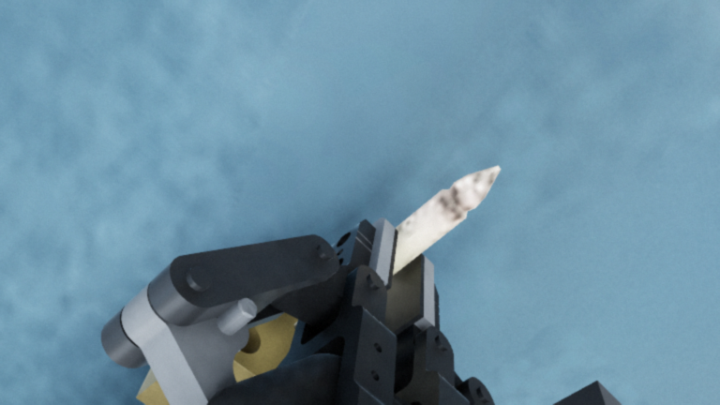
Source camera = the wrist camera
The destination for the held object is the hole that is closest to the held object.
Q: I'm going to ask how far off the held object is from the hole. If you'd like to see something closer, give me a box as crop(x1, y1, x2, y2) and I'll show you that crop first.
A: crop(190, 275, 320, 405)
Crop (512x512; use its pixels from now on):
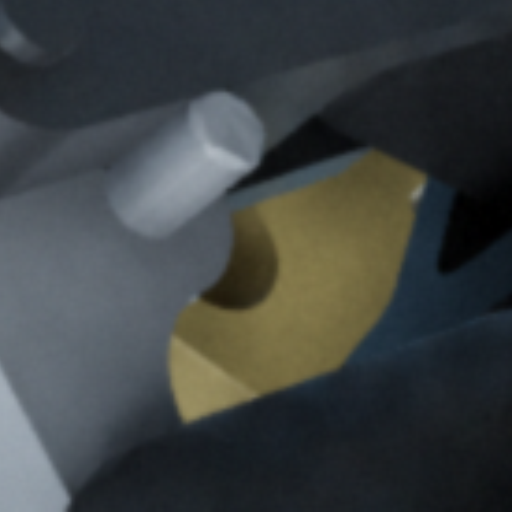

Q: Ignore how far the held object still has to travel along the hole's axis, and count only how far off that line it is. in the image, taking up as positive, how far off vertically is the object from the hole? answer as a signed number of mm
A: -9.1 mm

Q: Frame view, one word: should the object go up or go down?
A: up

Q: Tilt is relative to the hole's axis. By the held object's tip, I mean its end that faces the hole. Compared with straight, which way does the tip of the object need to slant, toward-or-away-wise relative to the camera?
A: Away from the camera

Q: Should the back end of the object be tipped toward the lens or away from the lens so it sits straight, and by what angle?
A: Toward the lens, 11.2°

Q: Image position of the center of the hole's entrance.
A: [223, 249]

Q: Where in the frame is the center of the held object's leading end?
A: [428, 211]

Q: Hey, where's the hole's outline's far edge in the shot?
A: [263, 221]

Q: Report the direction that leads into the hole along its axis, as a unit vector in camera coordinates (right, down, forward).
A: [-0.66, 0.54, 0.52]

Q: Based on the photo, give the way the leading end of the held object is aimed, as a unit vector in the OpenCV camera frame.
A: [-0.71, 0.61, 0.34]

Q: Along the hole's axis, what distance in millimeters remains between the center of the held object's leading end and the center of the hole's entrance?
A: 25.9 mm

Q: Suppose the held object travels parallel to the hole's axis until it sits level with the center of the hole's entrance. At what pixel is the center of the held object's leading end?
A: [275, 321]
